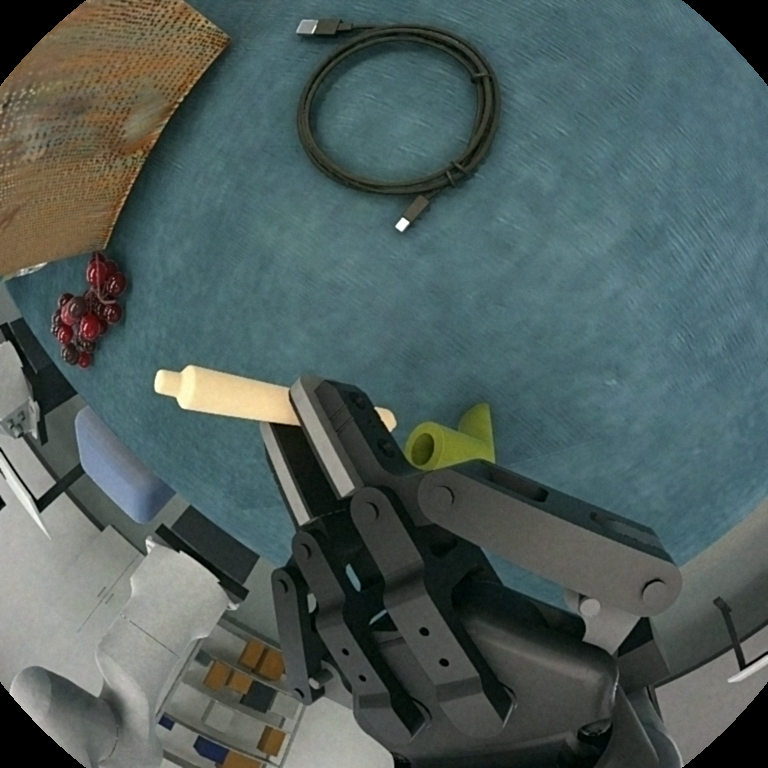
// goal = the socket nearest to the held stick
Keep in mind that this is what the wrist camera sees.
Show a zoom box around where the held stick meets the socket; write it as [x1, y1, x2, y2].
[350, 360, 470, 480]
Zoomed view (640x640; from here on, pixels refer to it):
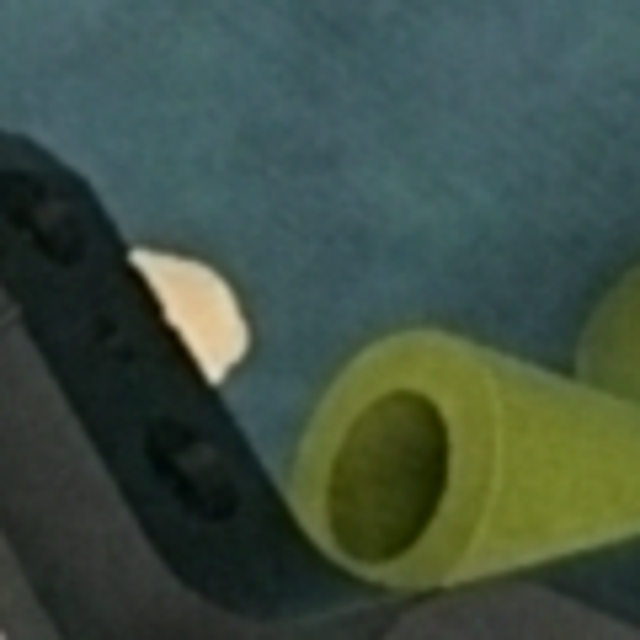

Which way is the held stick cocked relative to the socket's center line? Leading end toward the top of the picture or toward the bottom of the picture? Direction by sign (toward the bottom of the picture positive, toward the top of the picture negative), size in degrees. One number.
-6.8

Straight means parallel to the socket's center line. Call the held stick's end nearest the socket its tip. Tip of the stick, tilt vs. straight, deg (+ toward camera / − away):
-22.4°

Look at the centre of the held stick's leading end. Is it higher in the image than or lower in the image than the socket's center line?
higher

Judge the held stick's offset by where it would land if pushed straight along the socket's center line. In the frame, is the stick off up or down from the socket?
up

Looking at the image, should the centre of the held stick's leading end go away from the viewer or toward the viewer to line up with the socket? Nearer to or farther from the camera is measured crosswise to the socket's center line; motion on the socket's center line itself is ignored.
toward

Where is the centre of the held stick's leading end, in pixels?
(228, 338)

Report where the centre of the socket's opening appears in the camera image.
(386, 476)

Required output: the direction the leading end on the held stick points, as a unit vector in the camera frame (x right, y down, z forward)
[0.58, 0.18, 0.79]

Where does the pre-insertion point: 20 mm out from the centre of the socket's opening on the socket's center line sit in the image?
(199, 416)

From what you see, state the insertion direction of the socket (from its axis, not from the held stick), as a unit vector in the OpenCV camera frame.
[0.80, 0.35, 0.49]

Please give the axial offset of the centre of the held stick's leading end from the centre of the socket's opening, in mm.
17 mm

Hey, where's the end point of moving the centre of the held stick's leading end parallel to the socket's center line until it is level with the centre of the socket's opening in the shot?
(381, 393)
